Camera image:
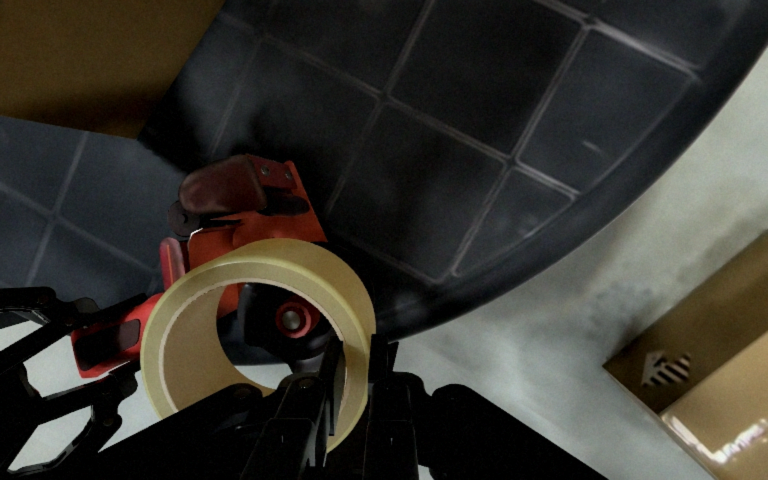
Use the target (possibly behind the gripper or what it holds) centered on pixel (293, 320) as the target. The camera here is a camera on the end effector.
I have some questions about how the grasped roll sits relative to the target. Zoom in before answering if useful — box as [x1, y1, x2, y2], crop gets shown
[160, 180, 410, 430]
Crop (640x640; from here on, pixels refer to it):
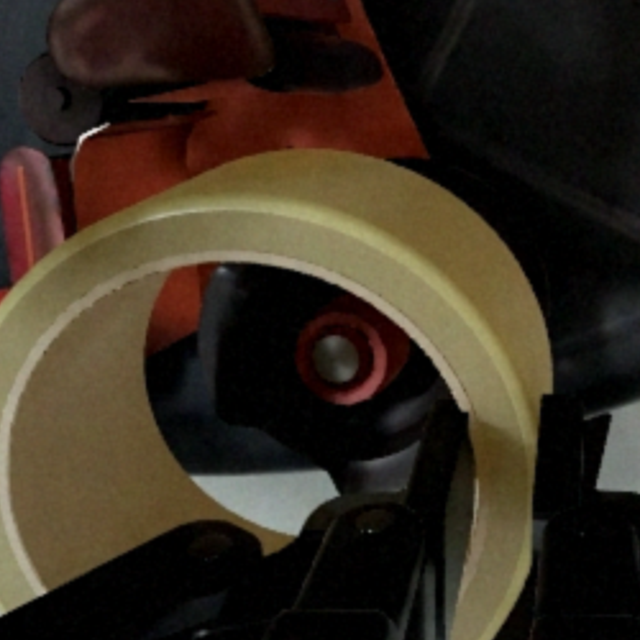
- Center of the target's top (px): (340, 358)
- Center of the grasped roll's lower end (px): (322, 373)
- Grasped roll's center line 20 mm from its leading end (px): (295, 413)
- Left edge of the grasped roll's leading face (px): (94, 375)
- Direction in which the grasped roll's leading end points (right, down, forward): [0.01, -0.16, 0.99]
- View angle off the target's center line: 27.2°
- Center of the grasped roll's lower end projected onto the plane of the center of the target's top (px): (346, 354)
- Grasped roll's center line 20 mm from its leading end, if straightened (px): (282, 407)

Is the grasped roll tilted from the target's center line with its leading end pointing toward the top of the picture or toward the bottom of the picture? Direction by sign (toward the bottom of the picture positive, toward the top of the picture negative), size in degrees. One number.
-3.5

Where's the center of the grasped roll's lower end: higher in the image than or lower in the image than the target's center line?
Higher

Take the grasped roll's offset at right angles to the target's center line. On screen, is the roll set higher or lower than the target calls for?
higher

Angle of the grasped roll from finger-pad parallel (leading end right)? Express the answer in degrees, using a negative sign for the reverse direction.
0.1

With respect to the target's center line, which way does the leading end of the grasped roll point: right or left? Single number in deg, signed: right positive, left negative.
-7.0

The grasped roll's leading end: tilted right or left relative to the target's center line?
Left
